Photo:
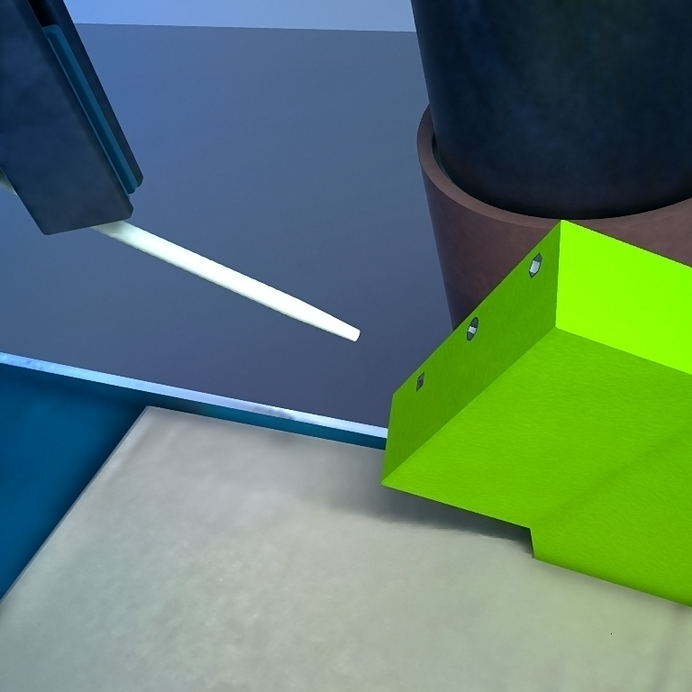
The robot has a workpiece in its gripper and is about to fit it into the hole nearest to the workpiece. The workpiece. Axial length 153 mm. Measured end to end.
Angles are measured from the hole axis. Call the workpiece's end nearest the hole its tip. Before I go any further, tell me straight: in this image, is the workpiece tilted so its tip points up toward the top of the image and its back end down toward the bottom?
No

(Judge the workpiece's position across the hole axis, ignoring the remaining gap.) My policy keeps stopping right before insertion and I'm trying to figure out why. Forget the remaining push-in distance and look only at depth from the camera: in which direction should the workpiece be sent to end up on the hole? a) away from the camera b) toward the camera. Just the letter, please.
b

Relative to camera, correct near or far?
Near

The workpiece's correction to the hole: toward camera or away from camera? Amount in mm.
Toward camera, 2.9 mm.

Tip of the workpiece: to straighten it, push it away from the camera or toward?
Toward

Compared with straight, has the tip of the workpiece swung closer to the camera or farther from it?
farther

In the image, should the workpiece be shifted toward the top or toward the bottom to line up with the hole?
Toward the top

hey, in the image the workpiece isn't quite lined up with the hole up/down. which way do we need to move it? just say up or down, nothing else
up
